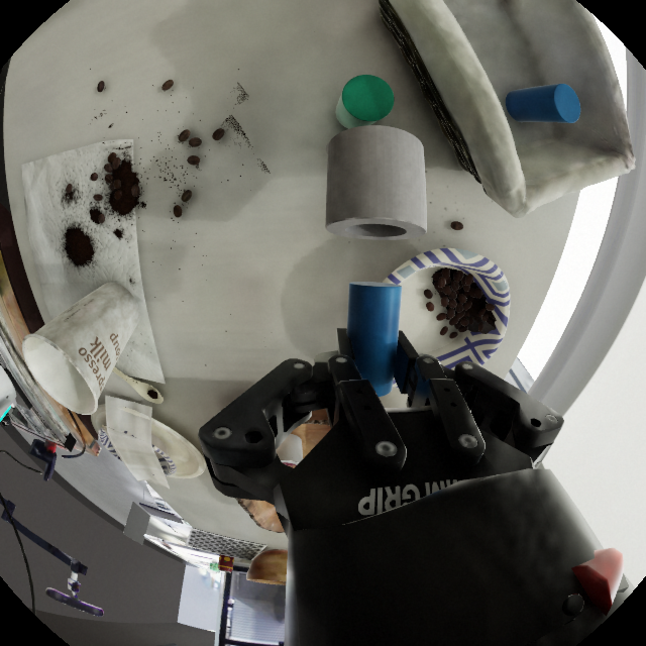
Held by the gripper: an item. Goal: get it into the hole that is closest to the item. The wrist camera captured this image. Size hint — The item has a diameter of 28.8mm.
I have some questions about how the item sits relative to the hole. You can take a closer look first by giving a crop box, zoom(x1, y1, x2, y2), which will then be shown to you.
zoom(270, 180, 500, 410)
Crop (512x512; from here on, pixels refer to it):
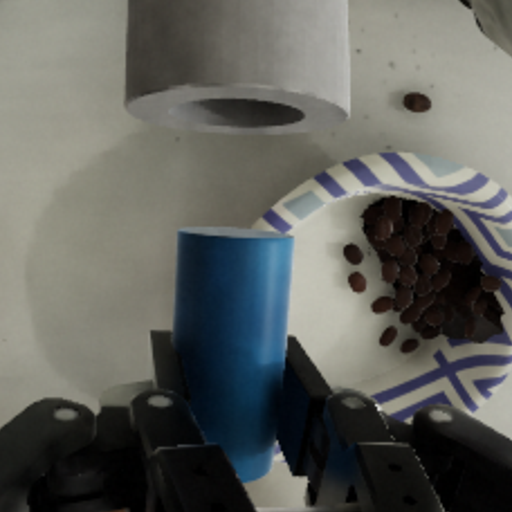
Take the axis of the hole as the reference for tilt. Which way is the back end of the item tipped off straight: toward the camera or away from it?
The back end is tipped away from the camera.
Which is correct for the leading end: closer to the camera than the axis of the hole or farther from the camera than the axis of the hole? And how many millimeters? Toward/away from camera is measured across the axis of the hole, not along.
Unclear from this view: probably between 1.0 mm farther and 13.0 mm farther. A closer look or another angle would help.
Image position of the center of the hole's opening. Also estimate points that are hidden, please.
x=237, y=114
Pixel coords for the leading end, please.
x=236, y=232
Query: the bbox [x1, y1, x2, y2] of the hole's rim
[169, 98, 304, 127]
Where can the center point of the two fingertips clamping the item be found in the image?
x=217, y=367
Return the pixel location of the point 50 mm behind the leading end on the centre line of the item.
x=222, y=425
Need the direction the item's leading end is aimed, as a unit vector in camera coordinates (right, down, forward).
[0.03, -0.97, -0.23]
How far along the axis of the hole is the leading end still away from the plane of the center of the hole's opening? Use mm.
28.3 mm
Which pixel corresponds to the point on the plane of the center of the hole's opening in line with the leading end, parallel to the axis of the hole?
x=239, y=117
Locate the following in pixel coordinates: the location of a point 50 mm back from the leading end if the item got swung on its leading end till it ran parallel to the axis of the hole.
x=224, y=432
